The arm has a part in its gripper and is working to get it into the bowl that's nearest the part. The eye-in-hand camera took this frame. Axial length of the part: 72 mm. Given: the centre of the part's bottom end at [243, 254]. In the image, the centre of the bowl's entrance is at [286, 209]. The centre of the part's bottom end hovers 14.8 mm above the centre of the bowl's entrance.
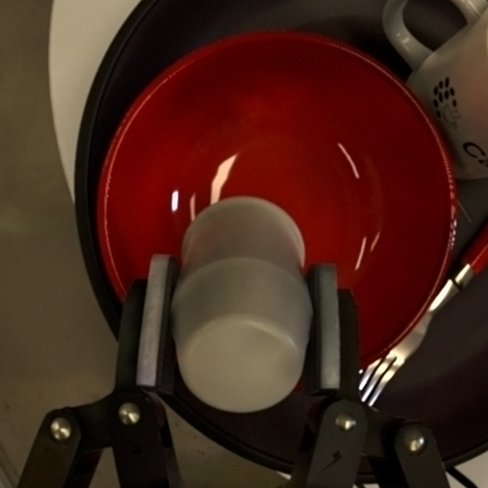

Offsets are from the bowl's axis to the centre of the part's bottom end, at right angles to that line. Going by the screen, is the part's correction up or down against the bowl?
The correction is up on the screen.
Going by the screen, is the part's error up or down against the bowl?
The error is down on the screen.
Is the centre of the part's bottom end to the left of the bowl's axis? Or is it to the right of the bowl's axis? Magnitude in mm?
left, 18 mm
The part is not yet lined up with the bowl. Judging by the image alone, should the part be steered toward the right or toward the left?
Toward the right
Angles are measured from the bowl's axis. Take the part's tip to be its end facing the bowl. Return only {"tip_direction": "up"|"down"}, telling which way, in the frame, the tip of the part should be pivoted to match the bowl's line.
{"tip_direction": "down"}
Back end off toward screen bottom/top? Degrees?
Toward screen bottom, 17°
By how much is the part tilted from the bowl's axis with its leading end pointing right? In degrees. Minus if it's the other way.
1
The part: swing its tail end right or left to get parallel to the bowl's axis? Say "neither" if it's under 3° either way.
neither
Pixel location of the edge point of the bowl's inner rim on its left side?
[106, 212]
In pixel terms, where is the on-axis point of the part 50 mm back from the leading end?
[241, 323]
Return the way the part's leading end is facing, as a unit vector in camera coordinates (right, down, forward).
[-0.07, -0.41, 0.91]
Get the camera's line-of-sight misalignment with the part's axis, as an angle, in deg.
22°
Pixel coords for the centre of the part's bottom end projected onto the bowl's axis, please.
[290, 207]
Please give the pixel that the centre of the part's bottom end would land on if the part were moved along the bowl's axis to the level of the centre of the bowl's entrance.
[242, 251]
